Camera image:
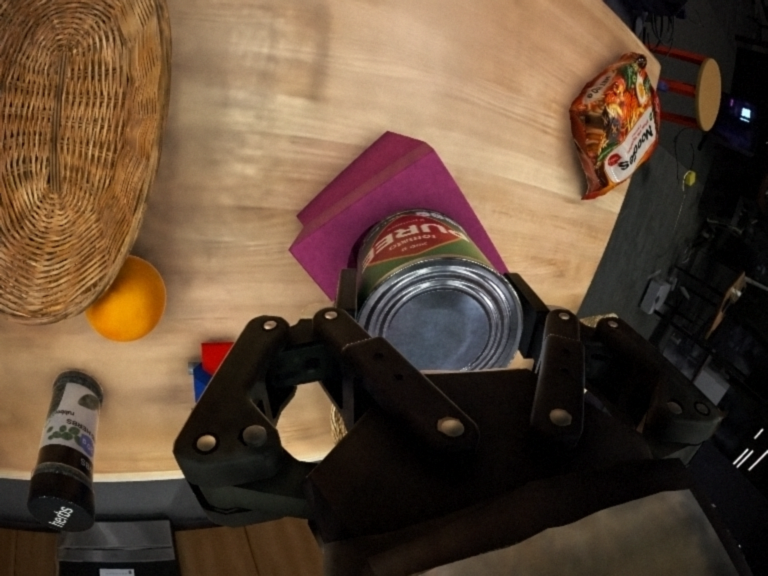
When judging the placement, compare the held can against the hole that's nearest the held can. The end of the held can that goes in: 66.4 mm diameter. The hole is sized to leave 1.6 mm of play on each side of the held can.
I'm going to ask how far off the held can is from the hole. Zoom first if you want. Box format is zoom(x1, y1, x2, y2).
zoom(330, 130, 570, 370)
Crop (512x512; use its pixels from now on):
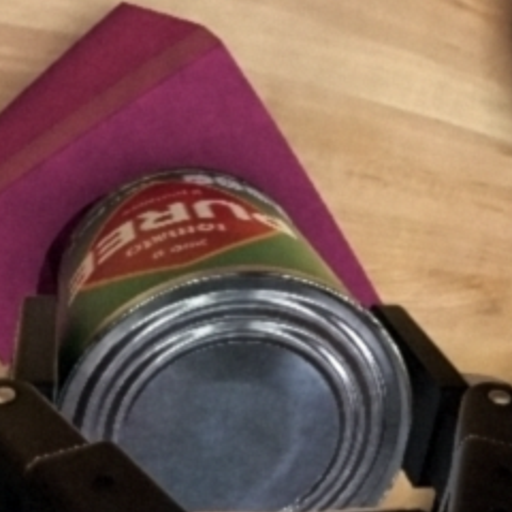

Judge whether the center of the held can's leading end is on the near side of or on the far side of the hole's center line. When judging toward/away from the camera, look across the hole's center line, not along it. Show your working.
Leading end at (184, 290), hole at (166, 305)
Gap along the axis ≈ 2.7 mm
Pushed straight in, it lands at (184, 286)
Its miss has a component of 16.5 px to the near side
Scale that way ≈ 3.44 px/mm
Offset = 16.5 / 3.44 = 4.8 mm
=> near side

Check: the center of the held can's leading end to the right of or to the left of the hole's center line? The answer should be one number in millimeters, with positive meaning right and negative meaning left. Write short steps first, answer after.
Leading end at (184, 290), hole at (166, 305)
Gap along the axis ≈ 2.7 mm
Pushed straight in, it lands at (184, 286)
Its miss has a component of 20.2 px right
Scale that way ≈ 3.77 px/mm
Offset = 20.2 / 3.77 = 5.4 mm
=> 5.4

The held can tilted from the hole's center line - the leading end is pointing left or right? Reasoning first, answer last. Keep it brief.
Leading end at (184, 290)
50 mm back along its center line: (215, 380)
If it were straight, that would be at (200, 387)
The difference has a component of 15.1 px right
At about 4.87 px/mm, that's 15.1 / 4.87 = 3.1 mm
Its back end leans asin(3.1 / 50) = 4° that way, so its leading end points left
=> left
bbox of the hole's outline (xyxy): [36, 179, 294, 414]
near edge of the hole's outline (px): (147, 180)
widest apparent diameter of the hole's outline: 258 px
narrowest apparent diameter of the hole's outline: 235 px
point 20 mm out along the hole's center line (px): (170, 339)
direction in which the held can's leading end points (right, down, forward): [-0.05, -0.42, 0.91]
